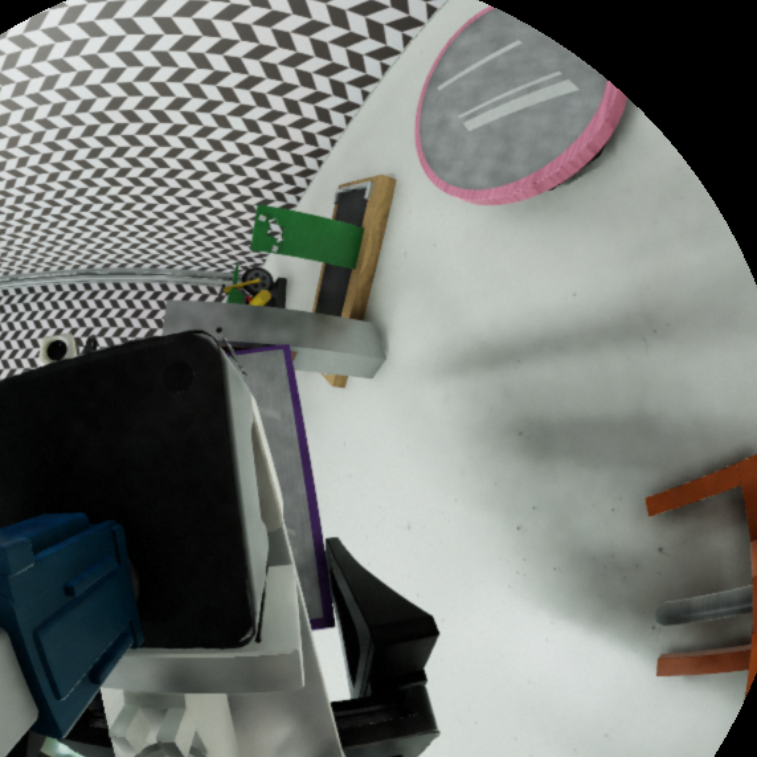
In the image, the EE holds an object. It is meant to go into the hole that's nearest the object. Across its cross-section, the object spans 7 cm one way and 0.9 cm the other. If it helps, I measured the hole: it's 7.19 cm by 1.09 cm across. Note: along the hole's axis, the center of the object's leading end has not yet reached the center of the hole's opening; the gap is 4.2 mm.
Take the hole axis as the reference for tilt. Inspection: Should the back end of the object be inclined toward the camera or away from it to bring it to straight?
The back end should be inclined 5.7° away from the camera.

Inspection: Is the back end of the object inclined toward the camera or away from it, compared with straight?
The back end is inclined 5.7° toward the camera.

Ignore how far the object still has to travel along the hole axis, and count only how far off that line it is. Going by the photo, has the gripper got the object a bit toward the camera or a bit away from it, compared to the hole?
A bit toward the camera, 2.2 mm.

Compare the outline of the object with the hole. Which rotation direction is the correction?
Clockwise

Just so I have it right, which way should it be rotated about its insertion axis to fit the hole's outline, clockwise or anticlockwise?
Clockwise

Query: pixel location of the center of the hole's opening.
[239, 352]

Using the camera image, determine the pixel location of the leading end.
[239, 354]

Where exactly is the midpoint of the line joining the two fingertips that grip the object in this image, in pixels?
[251, 556]

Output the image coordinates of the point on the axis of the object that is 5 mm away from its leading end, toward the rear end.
[239, 359]

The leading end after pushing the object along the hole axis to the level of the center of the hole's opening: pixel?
[239, 350]

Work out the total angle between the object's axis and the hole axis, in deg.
5.8°
